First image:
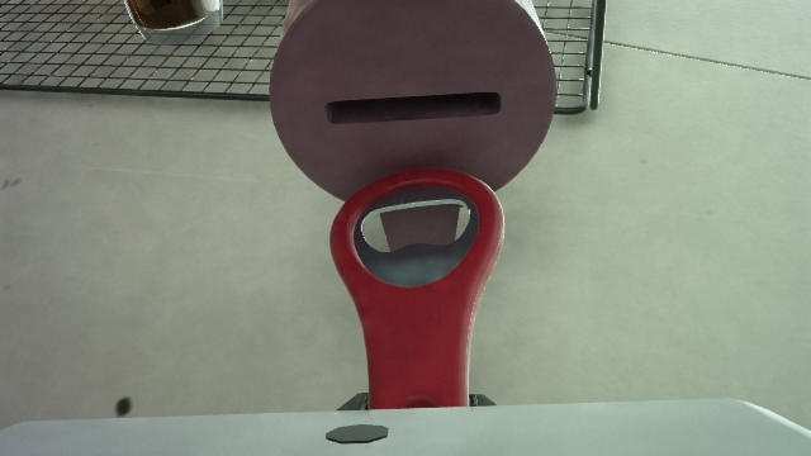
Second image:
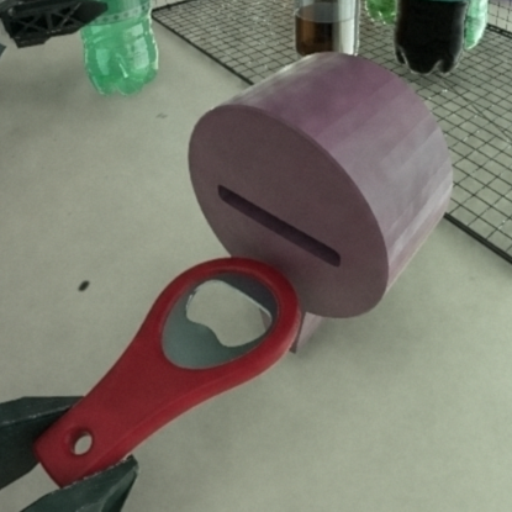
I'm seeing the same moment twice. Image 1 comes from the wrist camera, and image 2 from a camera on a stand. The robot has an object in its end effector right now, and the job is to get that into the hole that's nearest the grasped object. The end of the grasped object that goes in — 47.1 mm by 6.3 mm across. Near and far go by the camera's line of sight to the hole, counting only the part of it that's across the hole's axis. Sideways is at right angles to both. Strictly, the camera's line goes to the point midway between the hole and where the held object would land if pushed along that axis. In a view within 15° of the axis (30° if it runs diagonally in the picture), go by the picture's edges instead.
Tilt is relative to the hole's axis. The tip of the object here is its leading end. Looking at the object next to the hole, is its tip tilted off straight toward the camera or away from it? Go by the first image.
Its tip is tilted off toward the camera.

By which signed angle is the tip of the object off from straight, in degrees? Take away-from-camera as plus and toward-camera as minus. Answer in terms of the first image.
-2°

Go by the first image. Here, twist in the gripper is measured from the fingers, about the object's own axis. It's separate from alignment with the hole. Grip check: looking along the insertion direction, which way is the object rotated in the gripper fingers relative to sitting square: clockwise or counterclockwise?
Counterclockwise

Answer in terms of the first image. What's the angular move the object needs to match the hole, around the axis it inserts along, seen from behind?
6 degrees clockwise

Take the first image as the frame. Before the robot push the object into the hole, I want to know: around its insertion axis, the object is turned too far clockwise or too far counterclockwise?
Too far counterclockwise

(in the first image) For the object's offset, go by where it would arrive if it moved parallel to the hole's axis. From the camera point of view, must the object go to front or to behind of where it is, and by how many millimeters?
To front, 21.6 mm

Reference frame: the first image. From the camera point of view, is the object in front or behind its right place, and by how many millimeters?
Behind, 21.6 mm
